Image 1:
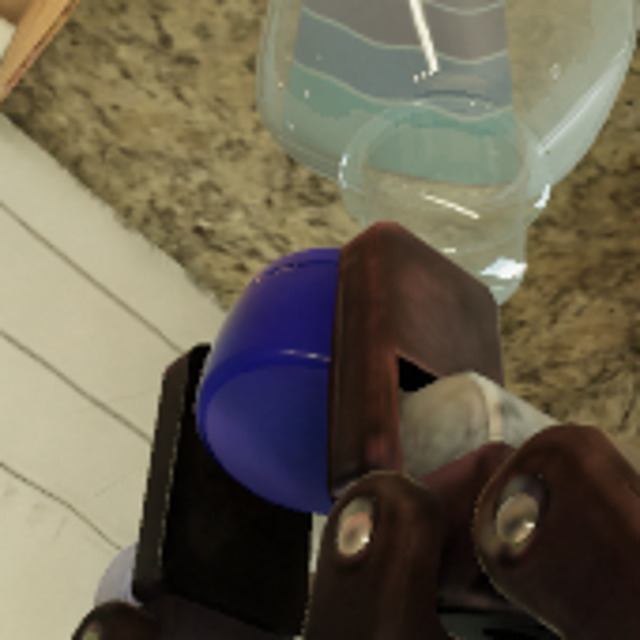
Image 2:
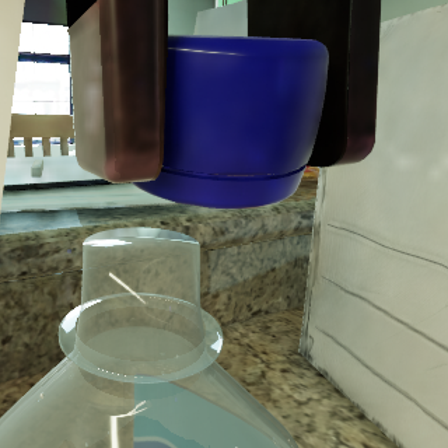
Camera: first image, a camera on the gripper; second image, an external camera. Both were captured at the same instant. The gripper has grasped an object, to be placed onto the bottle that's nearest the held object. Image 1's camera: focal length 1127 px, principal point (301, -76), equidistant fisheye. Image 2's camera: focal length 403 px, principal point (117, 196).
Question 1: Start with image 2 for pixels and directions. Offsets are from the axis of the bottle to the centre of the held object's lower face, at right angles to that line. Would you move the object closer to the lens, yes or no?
No
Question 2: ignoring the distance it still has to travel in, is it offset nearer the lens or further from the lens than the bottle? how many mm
nearer the lens, 8 mm
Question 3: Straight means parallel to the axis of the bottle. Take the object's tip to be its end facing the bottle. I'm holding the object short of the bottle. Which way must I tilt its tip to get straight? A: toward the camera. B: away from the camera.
A
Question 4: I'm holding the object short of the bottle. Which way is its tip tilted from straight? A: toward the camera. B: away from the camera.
B
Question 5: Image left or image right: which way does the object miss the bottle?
Image right
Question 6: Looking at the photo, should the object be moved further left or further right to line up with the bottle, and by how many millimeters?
Further left, 11 mm
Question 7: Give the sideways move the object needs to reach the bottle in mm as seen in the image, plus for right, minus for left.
-11 mm
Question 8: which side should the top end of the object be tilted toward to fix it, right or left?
left
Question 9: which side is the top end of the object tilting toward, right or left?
right
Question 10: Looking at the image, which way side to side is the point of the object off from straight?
Left
